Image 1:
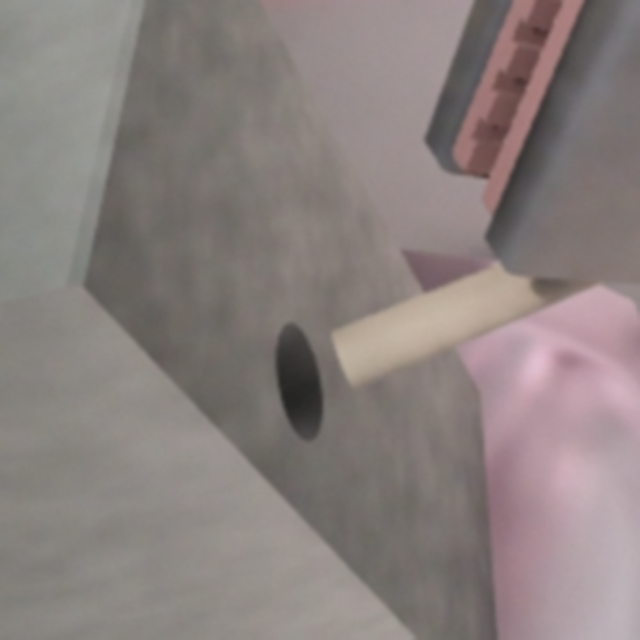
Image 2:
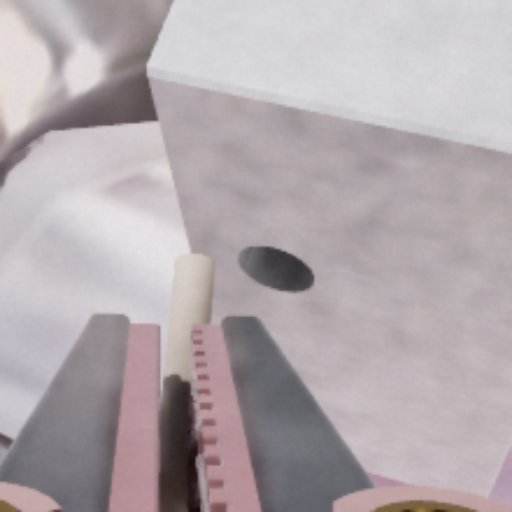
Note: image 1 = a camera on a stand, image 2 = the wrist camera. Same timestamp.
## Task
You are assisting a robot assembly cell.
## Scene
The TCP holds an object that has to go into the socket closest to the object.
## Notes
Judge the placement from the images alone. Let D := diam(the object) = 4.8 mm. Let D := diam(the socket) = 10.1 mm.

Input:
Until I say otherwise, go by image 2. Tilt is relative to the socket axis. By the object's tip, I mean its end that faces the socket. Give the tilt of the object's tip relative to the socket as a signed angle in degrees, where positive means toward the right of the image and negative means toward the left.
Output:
-14°

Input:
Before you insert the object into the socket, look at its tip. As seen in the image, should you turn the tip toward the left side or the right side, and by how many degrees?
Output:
The right side, 14 degrees

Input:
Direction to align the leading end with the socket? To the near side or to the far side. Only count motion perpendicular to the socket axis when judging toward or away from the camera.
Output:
far side

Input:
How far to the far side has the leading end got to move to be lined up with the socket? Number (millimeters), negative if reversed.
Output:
+8.5

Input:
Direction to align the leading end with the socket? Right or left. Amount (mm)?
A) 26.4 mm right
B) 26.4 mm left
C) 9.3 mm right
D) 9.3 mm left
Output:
C

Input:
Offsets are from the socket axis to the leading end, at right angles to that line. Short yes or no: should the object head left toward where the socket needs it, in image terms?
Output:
No
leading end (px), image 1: [343, 361]
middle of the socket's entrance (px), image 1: [300, 381]
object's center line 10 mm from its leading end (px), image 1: [473, 306]
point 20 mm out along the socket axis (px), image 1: [534, 320]
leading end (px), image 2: [195, 263]
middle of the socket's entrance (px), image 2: [275, 269]
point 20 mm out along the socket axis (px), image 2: [224, 411]
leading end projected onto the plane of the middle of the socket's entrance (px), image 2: [216, 208]
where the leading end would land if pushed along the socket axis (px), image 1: [240, 387]
